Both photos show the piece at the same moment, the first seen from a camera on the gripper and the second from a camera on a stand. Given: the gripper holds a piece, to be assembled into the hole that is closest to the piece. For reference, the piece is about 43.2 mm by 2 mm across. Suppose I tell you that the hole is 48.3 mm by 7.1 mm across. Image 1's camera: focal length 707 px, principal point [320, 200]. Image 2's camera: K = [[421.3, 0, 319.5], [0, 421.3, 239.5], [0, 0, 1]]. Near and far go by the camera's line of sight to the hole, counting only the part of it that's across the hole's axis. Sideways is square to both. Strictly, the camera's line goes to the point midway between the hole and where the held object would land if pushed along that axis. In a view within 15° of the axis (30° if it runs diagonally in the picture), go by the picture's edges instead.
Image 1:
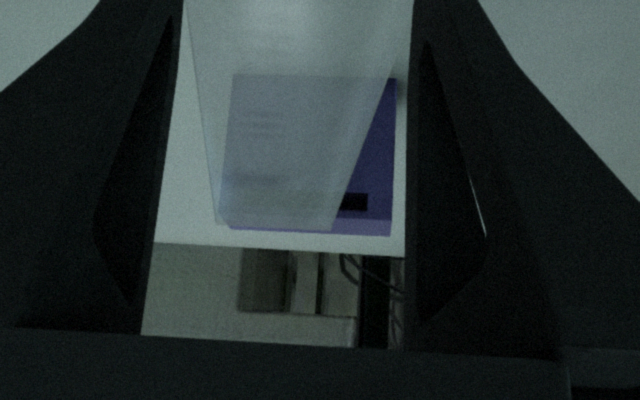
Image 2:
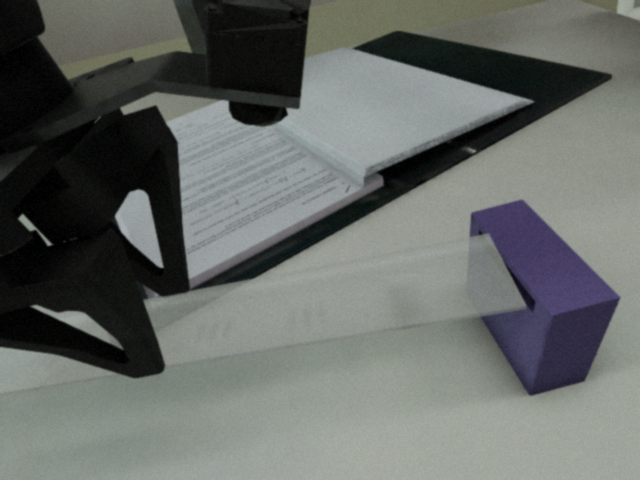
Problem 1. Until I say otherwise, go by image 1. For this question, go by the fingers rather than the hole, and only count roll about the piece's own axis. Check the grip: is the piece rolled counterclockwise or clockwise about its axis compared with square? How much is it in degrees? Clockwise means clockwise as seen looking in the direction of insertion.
Counterclockwise, 1.1 degrees
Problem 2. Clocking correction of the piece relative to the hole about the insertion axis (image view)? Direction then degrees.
CW 2.2 deg
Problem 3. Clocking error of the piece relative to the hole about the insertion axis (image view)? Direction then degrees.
CCW 2.2 deg
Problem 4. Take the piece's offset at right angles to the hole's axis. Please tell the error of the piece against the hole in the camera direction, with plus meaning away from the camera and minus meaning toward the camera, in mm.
-6.4 mm
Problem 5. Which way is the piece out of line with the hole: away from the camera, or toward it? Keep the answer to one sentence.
It is out of line toward the camera.
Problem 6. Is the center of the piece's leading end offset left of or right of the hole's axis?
Left
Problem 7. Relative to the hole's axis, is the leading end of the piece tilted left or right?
Left
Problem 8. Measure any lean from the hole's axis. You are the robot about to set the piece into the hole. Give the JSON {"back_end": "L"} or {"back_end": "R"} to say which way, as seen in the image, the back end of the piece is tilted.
{"back_end": "R"}
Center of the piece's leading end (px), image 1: [273, 225]
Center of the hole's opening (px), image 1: [305, 199]
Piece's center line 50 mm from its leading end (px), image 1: [279, 177]
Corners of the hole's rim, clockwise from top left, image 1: [245, 188], [368, 193], [367, 210], [243, 205]
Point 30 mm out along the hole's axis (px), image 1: [297, 175]
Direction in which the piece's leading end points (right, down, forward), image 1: [-0.10, 0.33, 0.94]
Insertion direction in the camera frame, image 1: [0.07, 0.28, 0.96]
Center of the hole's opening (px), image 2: [503, 267]
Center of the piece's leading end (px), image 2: [505, 267]
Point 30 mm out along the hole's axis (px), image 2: [439, 284]
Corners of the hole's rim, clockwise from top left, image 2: [479, 229], [535, 302], [533, 313], [478, 240]
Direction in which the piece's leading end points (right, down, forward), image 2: [0.97, -0.20, -0.15]
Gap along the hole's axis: 6.2 mm
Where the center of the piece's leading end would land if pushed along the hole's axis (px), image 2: [520, 263]
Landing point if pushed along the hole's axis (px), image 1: [275, 229]
